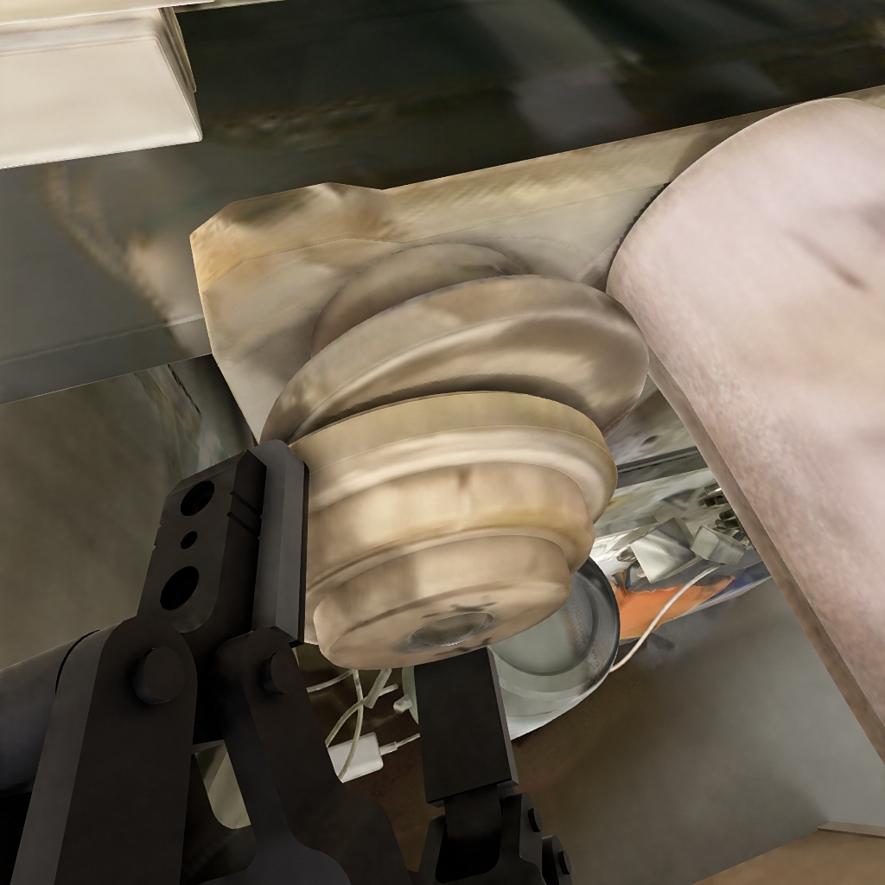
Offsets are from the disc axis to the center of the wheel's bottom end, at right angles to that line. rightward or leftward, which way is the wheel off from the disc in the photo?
leftward

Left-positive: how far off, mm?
15.2 mm

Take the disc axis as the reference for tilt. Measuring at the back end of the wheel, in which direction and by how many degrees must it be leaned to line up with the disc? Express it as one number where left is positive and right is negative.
-3°

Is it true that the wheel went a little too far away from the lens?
Yes

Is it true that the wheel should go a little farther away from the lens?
No

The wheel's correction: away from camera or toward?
Toward the camera.

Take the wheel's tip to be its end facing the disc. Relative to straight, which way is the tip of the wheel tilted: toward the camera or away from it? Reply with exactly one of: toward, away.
away
